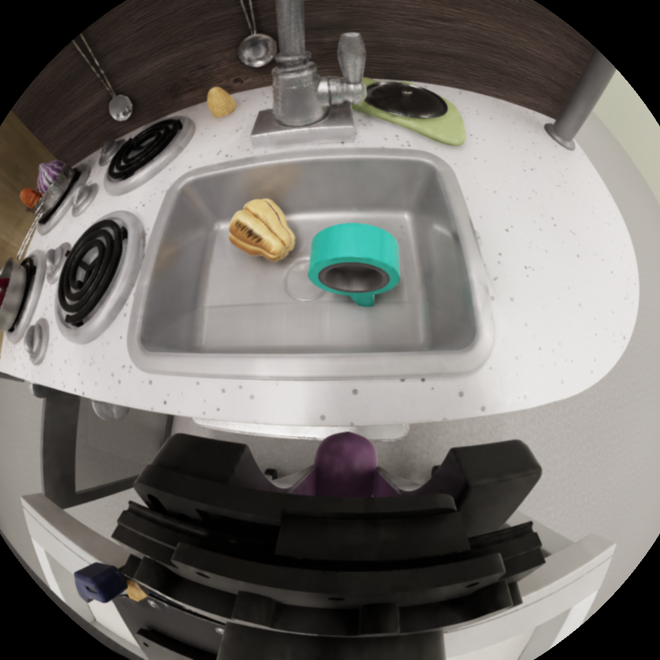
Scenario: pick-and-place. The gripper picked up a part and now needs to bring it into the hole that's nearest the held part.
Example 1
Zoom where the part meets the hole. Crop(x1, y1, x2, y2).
crop(210, 210, 590, 590)
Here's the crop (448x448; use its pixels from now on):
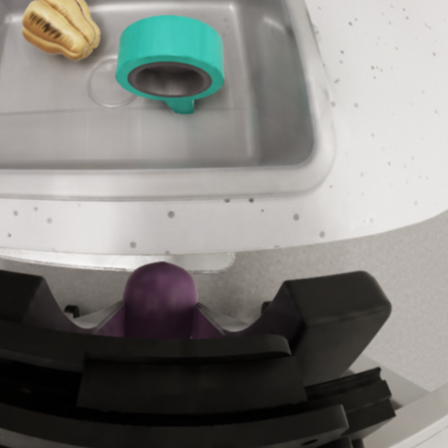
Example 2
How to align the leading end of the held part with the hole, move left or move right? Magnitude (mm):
1.8 mm left
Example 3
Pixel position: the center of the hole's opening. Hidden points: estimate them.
(169, 81)
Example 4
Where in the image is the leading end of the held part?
(163, 261)
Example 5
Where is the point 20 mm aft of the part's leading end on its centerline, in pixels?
(159, 299)
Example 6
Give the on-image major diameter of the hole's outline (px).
70
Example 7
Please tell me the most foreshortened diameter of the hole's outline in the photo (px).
30
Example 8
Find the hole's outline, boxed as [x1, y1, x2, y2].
[134, 65, 204, 95]
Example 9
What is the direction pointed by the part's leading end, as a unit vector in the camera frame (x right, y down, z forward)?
[0.08, -0.96, 0.27]
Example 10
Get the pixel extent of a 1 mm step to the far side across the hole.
0.8
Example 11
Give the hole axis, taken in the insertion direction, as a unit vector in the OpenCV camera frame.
[0.07, -0.97, 0.24]
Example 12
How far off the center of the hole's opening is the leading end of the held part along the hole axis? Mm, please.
96.4 mm
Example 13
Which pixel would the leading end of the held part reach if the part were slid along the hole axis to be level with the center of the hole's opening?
(172, 80)
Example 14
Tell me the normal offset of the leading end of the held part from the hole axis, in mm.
2.8
